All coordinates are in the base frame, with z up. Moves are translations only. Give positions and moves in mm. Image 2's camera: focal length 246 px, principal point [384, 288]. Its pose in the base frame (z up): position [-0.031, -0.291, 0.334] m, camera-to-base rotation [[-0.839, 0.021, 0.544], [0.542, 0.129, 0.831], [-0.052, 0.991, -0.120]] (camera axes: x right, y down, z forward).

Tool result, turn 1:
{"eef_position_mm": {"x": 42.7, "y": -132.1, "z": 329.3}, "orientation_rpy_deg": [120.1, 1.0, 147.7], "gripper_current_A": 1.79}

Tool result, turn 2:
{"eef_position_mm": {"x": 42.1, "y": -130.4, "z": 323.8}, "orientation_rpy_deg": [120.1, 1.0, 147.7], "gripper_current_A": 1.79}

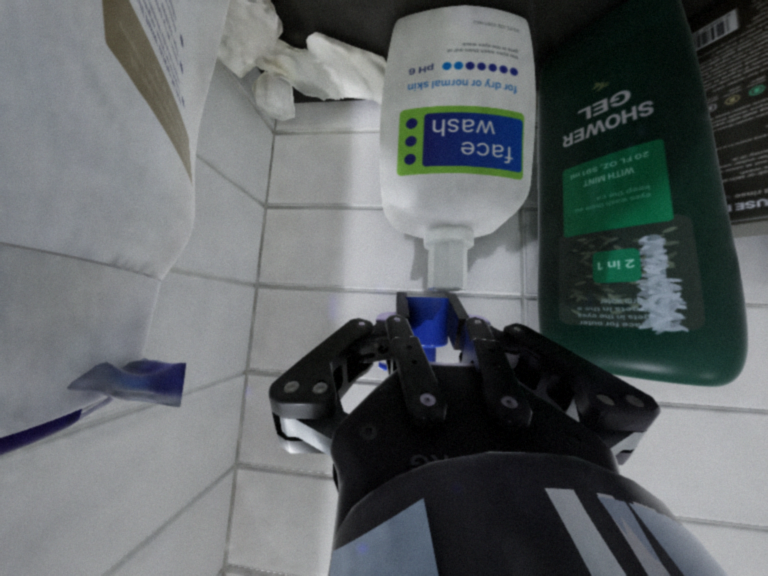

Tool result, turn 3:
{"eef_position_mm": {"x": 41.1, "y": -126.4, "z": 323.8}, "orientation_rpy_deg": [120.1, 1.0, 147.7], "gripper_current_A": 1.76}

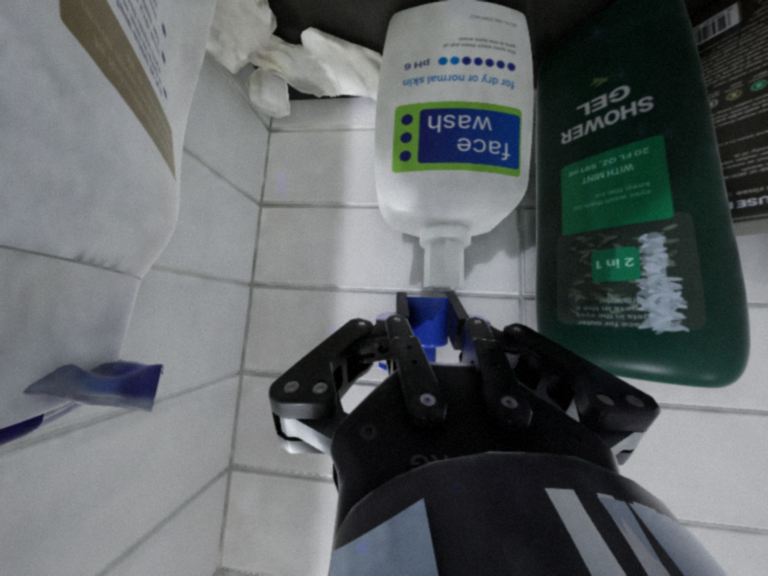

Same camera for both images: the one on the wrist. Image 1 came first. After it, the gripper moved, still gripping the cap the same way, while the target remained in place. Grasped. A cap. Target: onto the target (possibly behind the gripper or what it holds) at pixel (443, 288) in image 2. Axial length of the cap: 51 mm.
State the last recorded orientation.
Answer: [120.1, 1.0, 147.7]
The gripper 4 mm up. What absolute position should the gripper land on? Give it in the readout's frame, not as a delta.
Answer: {"x": 41.1, "y": -126.4, "z": 327.8}
